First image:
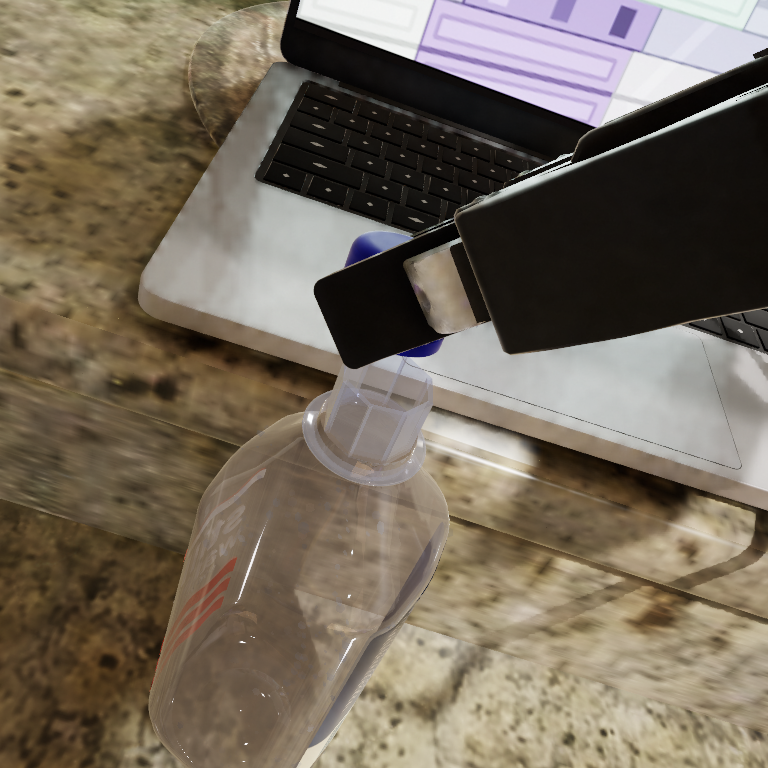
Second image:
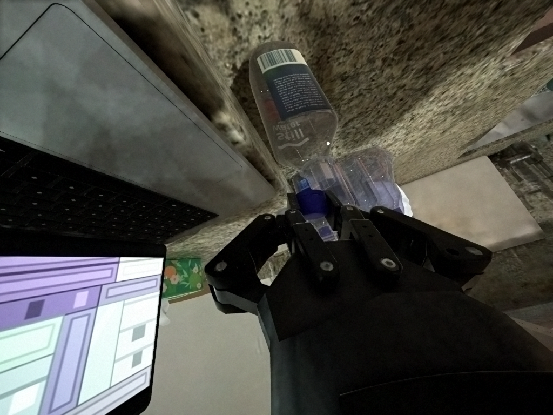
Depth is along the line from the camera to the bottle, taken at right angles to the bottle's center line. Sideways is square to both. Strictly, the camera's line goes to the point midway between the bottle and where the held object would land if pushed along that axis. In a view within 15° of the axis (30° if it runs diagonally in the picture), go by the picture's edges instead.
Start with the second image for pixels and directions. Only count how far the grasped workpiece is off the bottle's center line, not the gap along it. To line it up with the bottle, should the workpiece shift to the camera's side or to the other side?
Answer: the camera's side
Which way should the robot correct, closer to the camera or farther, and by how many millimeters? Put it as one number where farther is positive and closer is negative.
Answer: -3.5 mm
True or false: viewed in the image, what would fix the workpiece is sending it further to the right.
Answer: True
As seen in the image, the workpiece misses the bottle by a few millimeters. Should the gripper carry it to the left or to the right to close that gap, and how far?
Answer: To the right, 15.6 mm
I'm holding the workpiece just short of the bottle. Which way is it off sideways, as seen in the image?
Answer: Left.
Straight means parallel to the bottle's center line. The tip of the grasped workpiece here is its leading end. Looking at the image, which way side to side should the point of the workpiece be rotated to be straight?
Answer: Left
